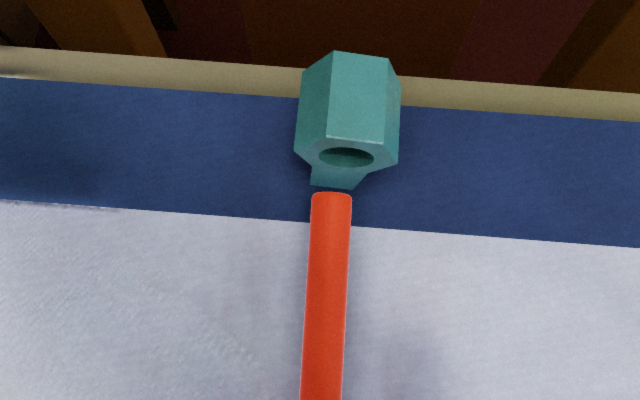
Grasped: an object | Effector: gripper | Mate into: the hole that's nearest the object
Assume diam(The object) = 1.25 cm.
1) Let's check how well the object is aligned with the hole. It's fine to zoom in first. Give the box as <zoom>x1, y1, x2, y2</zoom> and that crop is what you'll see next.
<zoom>200, 90, 480, 370</zoom>
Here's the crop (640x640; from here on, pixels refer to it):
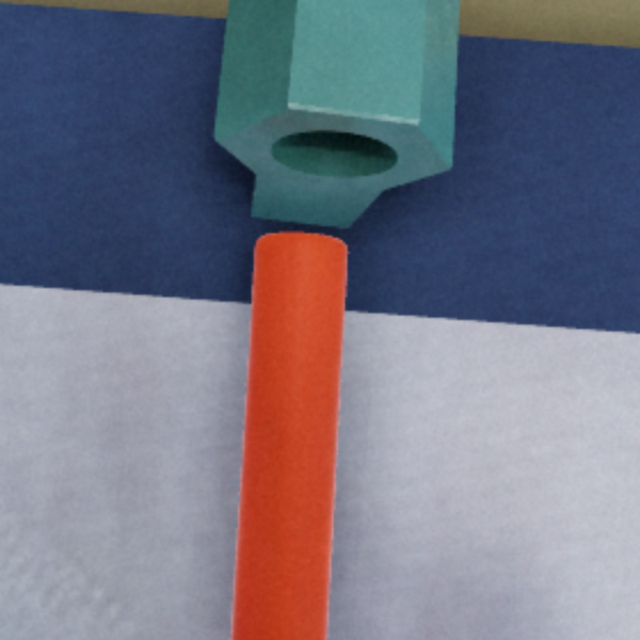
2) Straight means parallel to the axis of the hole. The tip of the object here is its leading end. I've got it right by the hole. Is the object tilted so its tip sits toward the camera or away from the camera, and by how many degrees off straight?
Tip toward the camera, 5.2°
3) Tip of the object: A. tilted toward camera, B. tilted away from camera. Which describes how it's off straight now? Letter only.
A
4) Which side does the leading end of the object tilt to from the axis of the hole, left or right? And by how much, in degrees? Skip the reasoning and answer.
Left, 1.4 degrees
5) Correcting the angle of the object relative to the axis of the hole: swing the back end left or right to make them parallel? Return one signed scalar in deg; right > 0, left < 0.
-1.4
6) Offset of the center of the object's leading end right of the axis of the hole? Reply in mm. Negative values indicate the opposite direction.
-3.4
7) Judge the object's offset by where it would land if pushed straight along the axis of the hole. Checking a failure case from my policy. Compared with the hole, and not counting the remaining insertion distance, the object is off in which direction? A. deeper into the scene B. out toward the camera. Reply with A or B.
A
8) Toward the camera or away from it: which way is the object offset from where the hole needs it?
Away
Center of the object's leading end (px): (301, 240)
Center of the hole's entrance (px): (334, 155)
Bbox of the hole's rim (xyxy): [270, 130, 397, 177]
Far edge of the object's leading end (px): (301, 248)
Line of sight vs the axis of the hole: 69.3 degrees
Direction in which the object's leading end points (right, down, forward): [0.06, -0.98, 0.17]
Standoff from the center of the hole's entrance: 10.6 mm
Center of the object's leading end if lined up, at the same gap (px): (328, 231)
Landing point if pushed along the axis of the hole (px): (308, 167)
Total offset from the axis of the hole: 6.3 mm
